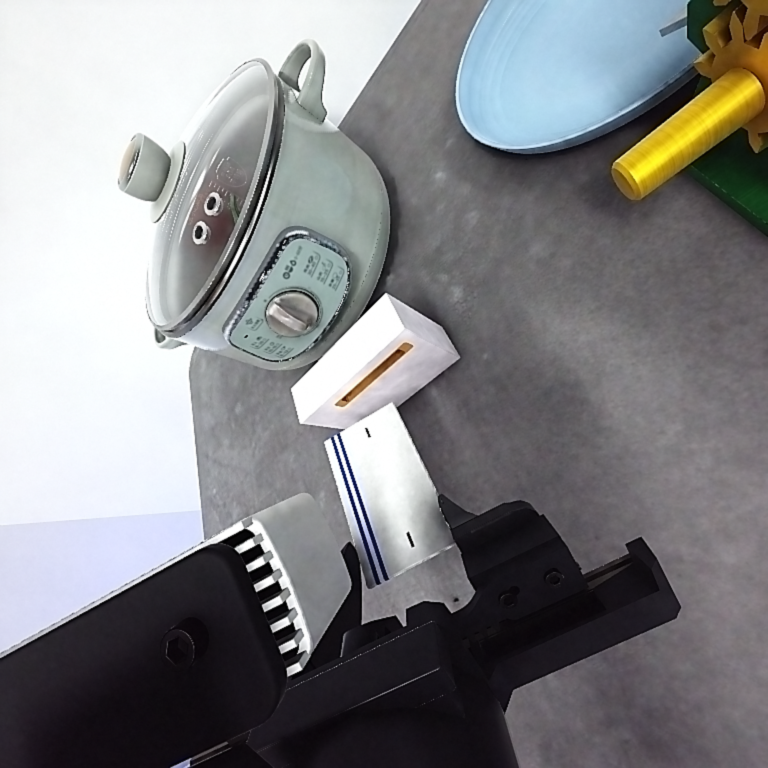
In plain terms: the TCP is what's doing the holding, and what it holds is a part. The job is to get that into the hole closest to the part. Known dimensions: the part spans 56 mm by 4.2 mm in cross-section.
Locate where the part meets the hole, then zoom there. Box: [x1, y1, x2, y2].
[200, 290, 540, 630]
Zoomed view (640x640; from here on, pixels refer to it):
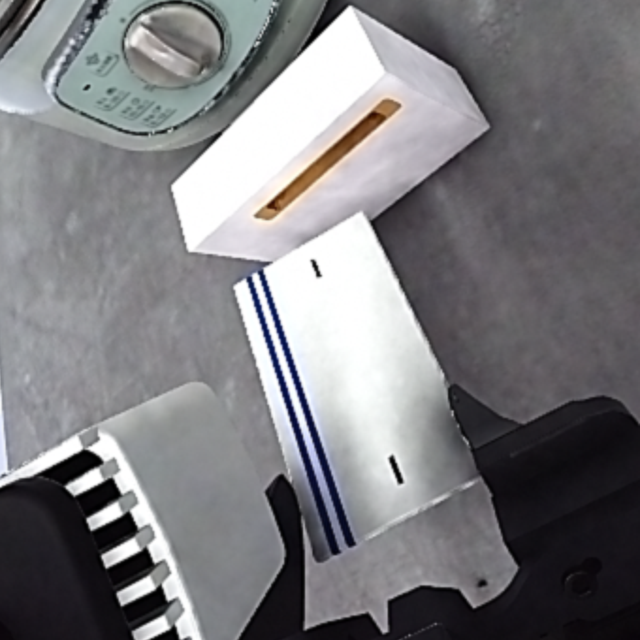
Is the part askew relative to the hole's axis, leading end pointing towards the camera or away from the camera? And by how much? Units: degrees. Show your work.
If it were straight, the part would be seen about 64° from end-on
It's seen about 57° from end-on
Its back end leans 64 - 57 = 7° towards the camera, so its leading end points away from the camera
Answer: Away, 7°
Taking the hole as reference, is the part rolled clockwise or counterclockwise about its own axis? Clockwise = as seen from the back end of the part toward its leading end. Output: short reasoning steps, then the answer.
Across its leading end, its midline runs from (237,285) to (362,212)
Matched to the hole, that would run from (254,292) to (347,203)
So it's rolled about 21° clockwise
Answer: Clockwise
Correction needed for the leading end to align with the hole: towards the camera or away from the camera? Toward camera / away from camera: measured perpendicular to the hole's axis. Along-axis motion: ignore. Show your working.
Leading end at (298,249), hole at (323,164)
Gap along the axis ≈ 22.8 mm
Pushed straight in, it lands at (280,199)
Its miss has a component of 17.7 px away from the camera
Scale that way ≈ 1.37 px/mm
Offset = 17.7 / 1.37 = 12.9 mm
Answer: Towards
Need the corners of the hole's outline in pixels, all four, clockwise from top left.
(264,207), (373,110), (388,116), (279,210)
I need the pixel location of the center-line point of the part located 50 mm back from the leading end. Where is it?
(345,371)
